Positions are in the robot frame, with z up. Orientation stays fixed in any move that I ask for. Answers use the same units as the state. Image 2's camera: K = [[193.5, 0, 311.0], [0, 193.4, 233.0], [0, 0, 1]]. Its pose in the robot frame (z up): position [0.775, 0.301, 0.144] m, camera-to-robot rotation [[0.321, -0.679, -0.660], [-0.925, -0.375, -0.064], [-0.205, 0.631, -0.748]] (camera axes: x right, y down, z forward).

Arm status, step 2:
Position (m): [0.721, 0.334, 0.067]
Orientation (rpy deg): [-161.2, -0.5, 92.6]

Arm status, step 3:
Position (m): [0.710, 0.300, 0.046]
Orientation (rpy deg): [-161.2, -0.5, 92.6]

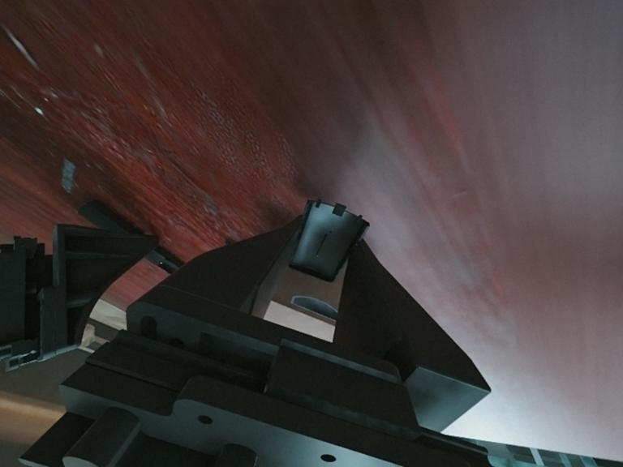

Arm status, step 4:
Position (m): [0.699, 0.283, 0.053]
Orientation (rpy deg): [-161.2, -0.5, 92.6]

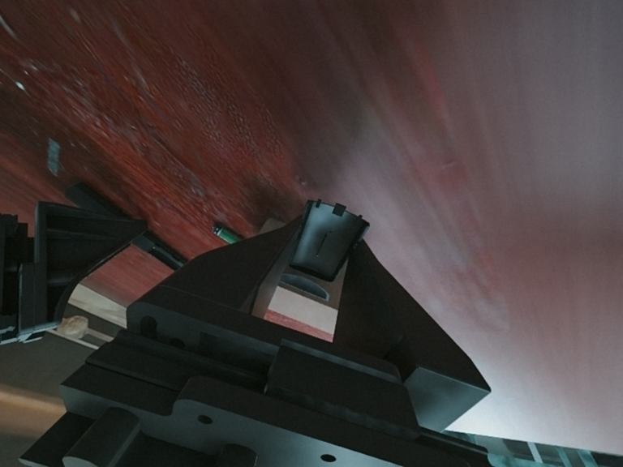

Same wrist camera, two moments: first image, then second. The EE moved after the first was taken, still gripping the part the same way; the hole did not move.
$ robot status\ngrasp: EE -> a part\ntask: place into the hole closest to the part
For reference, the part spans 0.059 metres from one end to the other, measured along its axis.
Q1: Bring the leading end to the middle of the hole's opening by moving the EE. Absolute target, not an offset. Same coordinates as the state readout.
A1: [0.685, 0.283, 0.055]
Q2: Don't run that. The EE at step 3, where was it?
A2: [0.710, 0.300, 0.046]
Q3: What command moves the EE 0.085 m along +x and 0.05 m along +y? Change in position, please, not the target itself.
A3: [0.085, 0.050, 0.000]
